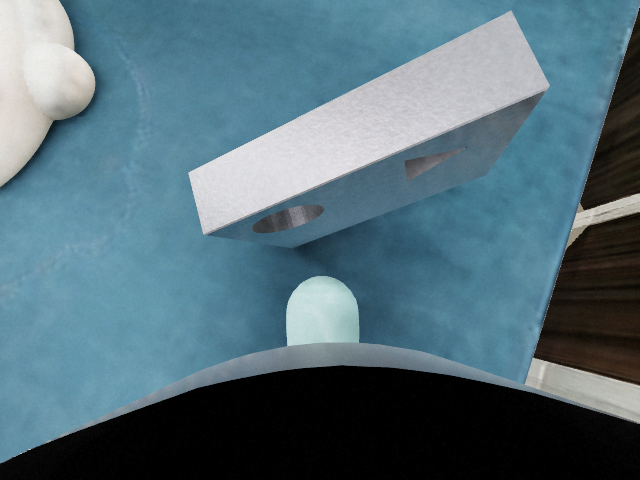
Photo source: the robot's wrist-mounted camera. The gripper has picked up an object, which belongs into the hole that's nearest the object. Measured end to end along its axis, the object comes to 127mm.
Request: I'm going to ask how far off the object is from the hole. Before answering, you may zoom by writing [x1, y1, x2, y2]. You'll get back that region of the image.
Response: [210, 160, 400, 350]
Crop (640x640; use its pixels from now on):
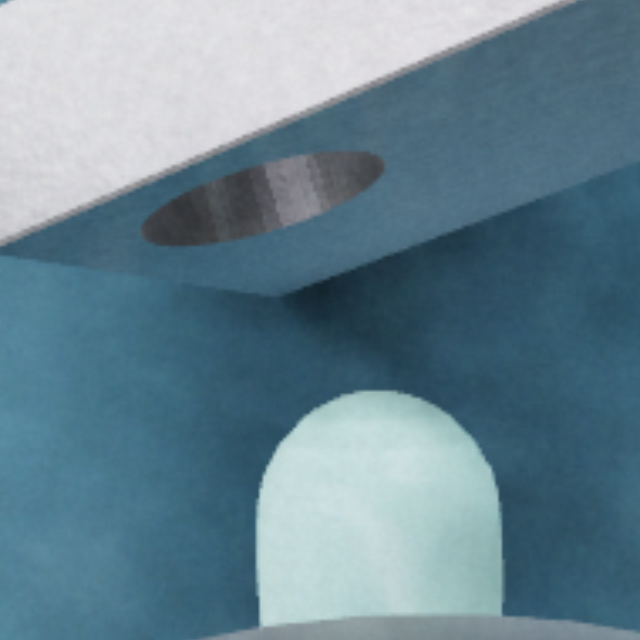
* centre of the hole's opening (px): (265, 201)
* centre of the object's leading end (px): (375, 390)
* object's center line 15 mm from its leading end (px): (377, 504)
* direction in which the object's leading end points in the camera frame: [-0.02, -1.00, 0.08]
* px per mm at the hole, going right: 7.4
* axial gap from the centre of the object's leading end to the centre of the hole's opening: 28.7 mm
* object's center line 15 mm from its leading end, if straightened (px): (409, 500)
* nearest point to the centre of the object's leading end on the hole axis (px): (326, 404)
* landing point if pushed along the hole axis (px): (313, 191)
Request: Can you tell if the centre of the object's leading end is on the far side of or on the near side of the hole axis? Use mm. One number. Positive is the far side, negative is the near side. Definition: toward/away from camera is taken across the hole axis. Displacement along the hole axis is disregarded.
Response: 2.2
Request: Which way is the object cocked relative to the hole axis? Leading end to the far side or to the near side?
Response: near side
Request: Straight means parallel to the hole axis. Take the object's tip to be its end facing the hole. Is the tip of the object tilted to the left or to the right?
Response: The tip is tilted to the right.
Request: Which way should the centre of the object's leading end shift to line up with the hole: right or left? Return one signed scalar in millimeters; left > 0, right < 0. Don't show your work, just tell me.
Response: 6.8
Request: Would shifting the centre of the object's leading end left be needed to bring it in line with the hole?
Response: yes
